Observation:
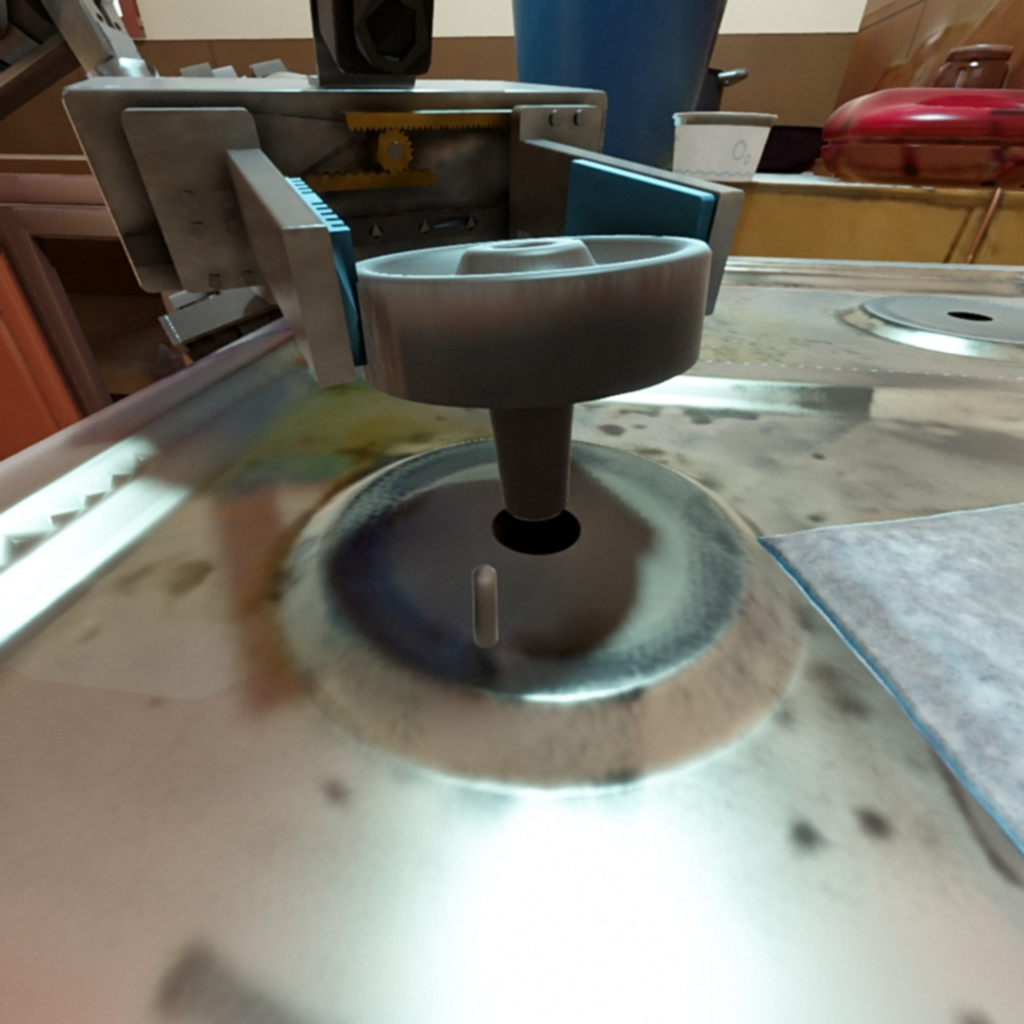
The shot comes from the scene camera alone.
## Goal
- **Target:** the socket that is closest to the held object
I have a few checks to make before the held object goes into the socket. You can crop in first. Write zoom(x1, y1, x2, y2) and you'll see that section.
zoom(330, 200, 720, 590)
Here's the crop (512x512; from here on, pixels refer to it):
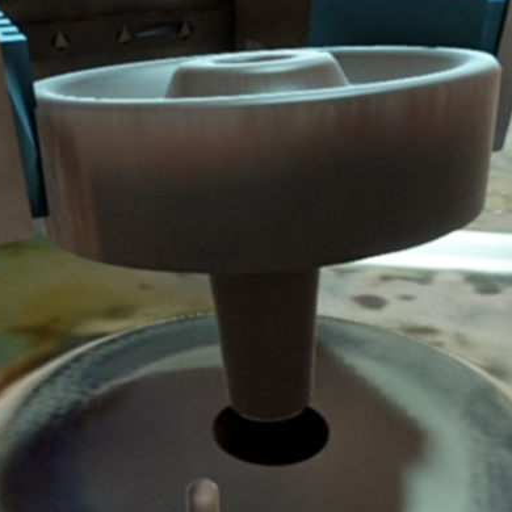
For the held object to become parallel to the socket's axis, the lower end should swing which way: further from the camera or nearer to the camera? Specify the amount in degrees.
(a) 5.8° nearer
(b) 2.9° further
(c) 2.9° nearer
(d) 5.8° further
b
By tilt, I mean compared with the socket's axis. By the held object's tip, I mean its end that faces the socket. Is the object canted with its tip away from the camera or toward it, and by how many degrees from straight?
Tip toward the camera, 2.9°
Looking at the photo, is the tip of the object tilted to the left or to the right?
To the right.
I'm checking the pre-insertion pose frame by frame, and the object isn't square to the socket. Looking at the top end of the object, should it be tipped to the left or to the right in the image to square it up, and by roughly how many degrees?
To the right, about 4.4°
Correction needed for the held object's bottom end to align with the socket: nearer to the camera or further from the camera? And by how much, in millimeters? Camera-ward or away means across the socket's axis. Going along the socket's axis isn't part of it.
0.4 mm further
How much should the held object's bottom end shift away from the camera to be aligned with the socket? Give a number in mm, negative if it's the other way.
0.4
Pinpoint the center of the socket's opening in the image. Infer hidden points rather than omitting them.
(270, 429)
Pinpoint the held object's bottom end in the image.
(270, 401)
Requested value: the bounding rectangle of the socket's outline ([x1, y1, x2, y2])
[211, 396, 329, 466]
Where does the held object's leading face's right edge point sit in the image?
(313, 400)
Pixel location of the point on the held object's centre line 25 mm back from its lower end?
(263, 263)
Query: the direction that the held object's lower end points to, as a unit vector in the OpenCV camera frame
[0.06, 0.86, 0.51]
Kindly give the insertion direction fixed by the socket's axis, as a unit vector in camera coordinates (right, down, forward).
[-0.01, 0.83, 0.56]
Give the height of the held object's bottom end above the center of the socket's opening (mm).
6.3
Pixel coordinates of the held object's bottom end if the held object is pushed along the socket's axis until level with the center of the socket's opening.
(268, 430)
